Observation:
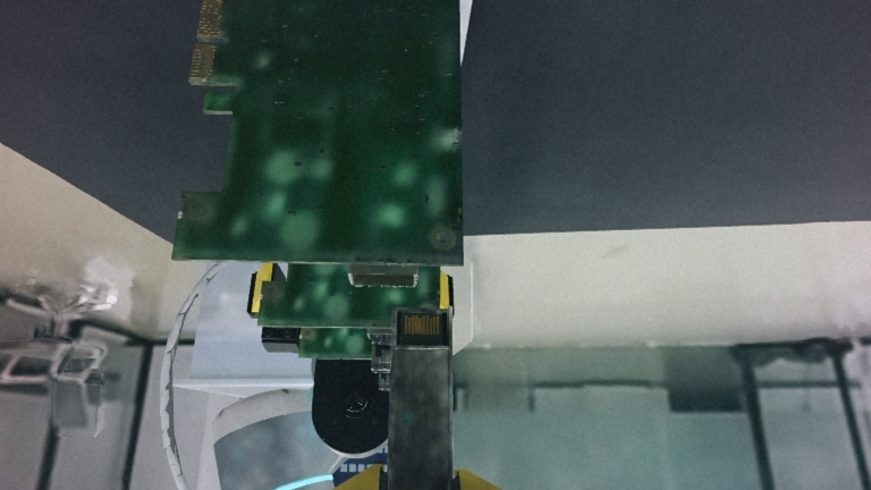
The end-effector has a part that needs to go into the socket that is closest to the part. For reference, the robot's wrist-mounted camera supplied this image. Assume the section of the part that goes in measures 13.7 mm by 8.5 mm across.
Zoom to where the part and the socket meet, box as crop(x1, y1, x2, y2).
crop(280, 170, 600, 490)
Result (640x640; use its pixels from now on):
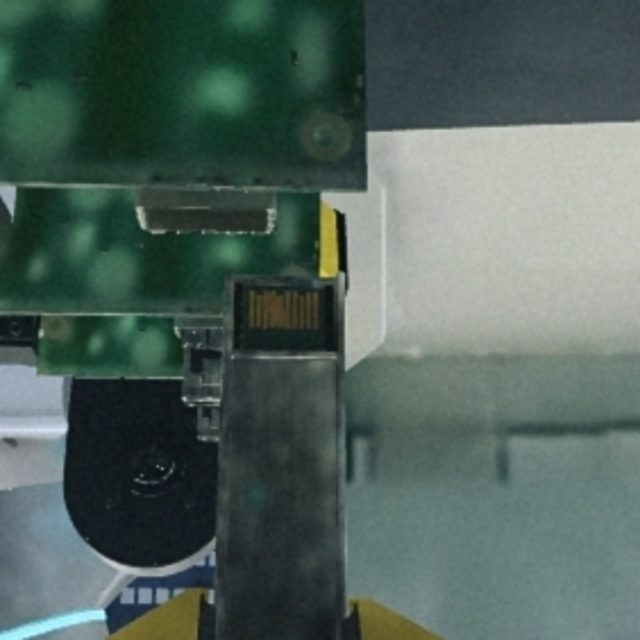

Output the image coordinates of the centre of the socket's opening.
[206, 219]

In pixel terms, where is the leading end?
[283, 272]

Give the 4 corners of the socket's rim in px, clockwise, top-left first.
[141, 206], [269, 209], [267, 232], [148, 229]

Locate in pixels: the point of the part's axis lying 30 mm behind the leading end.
[279, 546]

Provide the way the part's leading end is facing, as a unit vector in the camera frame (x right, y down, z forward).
[0.00, -0.94, 0.34]

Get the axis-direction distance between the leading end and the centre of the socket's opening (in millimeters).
5.1 mm

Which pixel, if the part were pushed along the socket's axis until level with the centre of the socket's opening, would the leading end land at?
[284, 230]

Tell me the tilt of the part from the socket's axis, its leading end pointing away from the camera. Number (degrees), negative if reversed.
0.5

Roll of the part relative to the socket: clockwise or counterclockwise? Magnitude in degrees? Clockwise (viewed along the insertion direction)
clockwise, 2.0°

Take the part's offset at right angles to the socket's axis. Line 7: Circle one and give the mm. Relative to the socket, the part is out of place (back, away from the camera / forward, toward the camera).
Back, away from the camera, 3.8 mm

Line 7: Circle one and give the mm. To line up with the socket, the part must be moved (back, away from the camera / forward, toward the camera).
Forward, toward the camera, 3.8 mm
